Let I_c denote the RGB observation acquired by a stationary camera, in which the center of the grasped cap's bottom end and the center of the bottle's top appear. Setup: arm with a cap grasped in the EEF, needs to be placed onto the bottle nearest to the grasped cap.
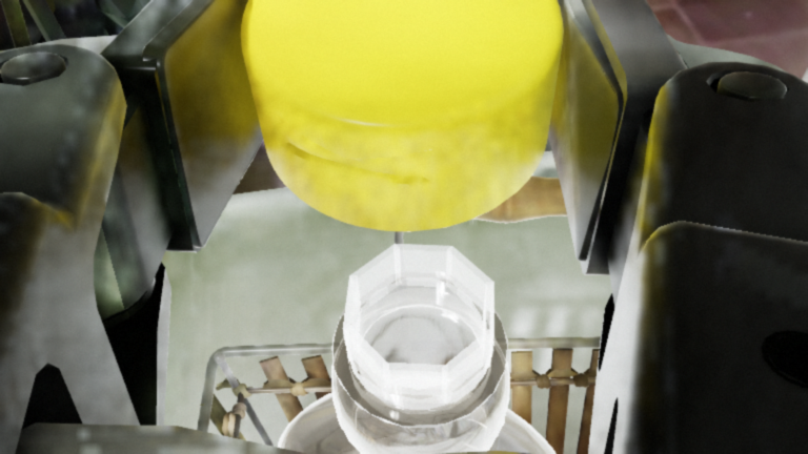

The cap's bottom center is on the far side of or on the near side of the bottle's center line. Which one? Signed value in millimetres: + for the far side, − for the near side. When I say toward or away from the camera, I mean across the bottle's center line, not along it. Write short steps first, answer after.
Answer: Bottom at [405, 120], bottle at [419, 303]
Gap along the axis ≈ 53.3 mm
Pushed straight on, it lands at [408, 339]
Its miss has a component of 35.7 px to the near side
Scale that way ≈ 4.8 px/mm
Offset = 35.7 / 4.8 = 7.4 mm
=> -7.4
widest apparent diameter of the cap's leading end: 283 px
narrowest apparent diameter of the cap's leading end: 203 px
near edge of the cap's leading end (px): [404, 234]
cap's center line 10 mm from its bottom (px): [402, 55]
